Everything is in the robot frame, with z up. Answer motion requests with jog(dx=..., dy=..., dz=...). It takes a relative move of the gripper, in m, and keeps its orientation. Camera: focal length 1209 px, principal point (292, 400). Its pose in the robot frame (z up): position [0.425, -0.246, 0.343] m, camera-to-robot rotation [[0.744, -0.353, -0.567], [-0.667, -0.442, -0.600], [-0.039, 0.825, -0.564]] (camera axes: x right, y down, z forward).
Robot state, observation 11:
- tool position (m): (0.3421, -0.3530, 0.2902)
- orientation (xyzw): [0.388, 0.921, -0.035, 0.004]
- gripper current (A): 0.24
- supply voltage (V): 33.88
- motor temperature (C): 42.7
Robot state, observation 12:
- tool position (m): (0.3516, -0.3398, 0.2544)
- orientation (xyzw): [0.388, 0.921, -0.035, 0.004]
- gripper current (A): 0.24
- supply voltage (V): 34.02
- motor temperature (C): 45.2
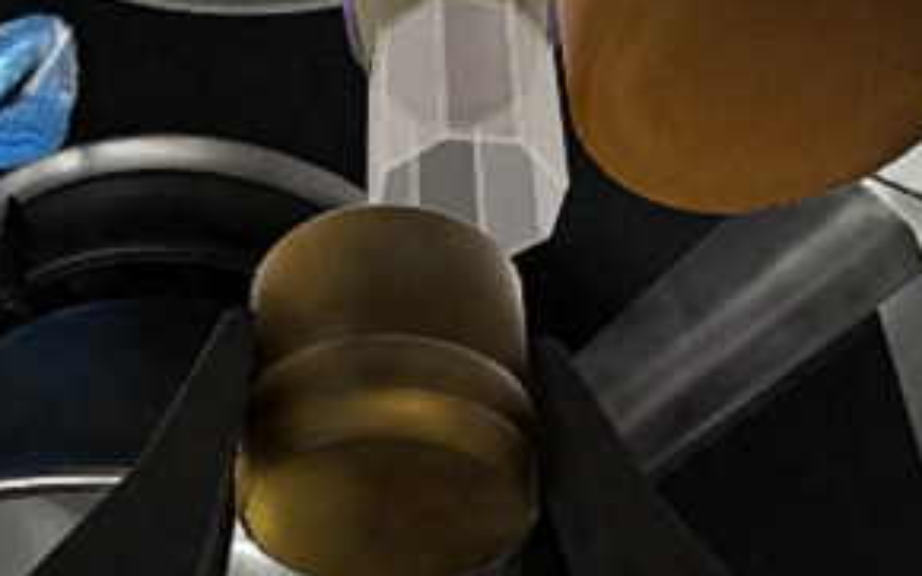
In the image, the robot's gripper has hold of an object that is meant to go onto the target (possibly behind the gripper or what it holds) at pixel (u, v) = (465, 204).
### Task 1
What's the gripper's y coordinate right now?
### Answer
-0.3398 m
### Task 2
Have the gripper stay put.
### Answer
jog(dx=0.0000, dy=0.0000, dz=0.0000)
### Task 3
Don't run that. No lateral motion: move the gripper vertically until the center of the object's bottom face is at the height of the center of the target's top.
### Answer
jog(dx=0.0000, dy=0.0000, dz=-0.0222)
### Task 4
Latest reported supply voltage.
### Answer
34.02 V
